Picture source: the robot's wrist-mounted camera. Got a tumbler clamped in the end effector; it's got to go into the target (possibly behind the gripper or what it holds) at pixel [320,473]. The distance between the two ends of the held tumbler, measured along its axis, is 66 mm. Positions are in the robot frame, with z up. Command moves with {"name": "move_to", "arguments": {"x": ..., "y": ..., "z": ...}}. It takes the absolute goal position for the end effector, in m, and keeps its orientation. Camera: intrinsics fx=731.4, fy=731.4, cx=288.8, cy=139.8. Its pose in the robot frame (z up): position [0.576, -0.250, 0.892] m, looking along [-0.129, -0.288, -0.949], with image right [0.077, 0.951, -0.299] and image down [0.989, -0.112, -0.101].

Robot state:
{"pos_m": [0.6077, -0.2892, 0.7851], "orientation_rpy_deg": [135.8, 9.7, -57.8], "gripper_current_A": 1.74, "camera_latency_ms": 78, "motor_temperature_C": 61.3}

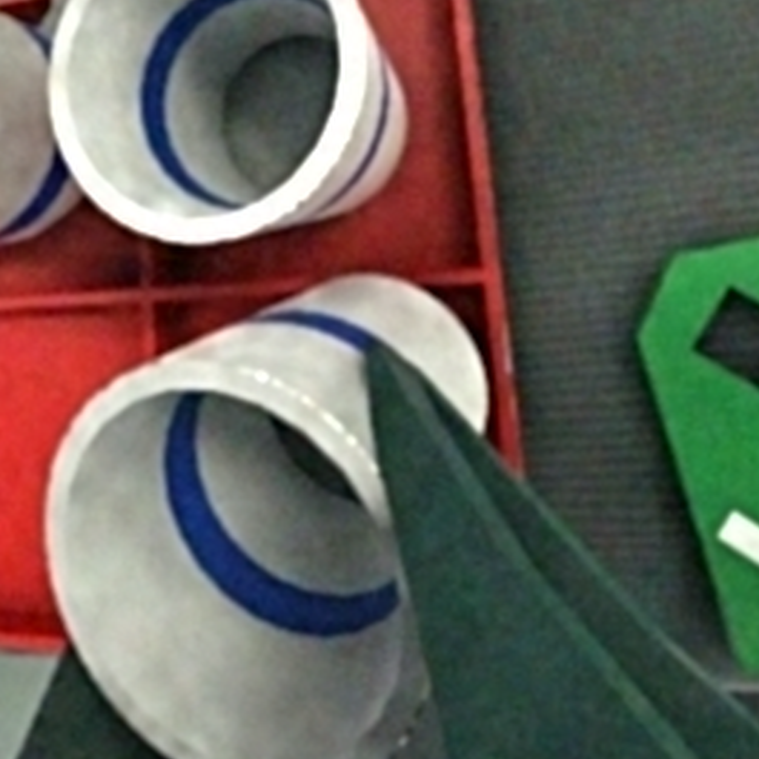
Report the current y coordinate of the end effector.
-0.2892 m
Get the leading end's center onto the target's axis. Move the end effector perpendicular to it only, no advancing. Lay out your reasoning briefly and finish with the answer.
Now at [0.6077, -0.2892, 0.7851]
Move by [0.0193, -0.0145, 0.0000]
x: 0.6077 + 0.0193 = 0.6270
y: -0.2892 - 0.0145 = -0.3037
z: 0.7851 + 0.0000 = 0.7851
Answer: {"name": "move_to", "arguments": {"x": 0.6270, "y": -0.3037, "z": 0.7851}}
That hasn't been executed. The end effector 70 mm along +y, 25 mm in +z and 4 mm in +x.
{"name": "move_to", "arguments": {"x": 0.6117, "y": -0.2192, "z": 0.8101}}
